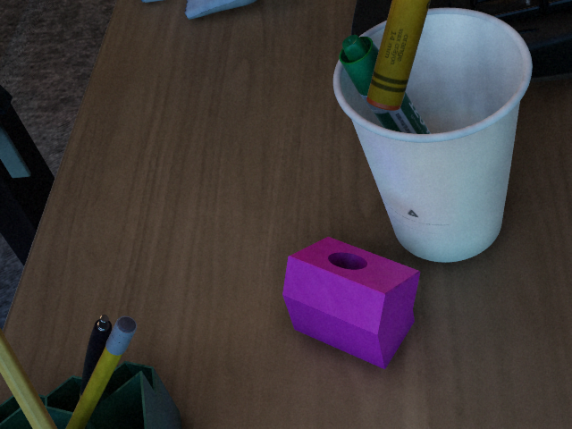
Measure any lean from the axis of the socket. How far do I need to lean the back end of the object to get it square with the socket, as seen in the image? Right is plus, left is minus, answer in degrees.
-4.9°

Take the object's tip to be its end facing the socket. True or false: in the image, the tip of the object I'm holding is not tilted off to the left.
False

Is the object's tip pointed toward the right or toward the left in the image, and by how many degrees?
Toward the left, 4.9°

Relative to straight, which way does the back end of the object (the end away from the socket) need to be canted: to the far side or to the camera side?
Far side

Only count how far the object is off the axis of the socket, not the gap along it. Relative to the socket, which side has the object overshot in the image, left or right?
Right
